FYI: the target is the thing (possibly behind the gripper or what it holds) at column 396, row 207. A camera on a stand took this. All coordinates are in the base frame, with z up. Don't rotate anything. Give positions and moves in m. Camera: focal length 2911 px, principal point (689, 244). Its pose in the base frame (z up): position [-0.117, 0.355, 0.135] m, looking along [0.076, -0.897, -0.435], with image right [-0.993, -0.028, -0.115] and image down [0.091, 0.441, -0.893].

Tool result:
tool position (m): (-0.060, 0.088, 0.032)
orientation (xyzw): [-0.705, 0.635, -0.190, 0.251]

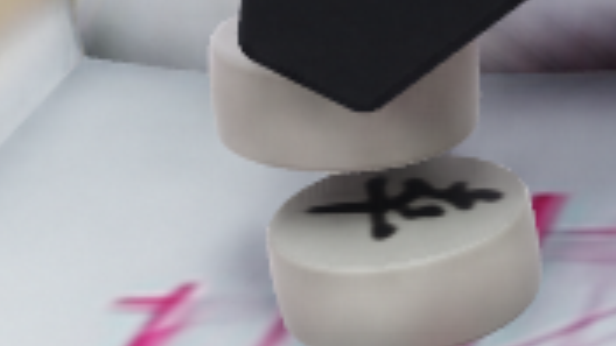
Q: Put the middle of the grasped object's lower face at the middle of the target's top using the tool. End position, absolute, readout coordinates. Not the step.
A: (-0.065, 0.095, 0.026)
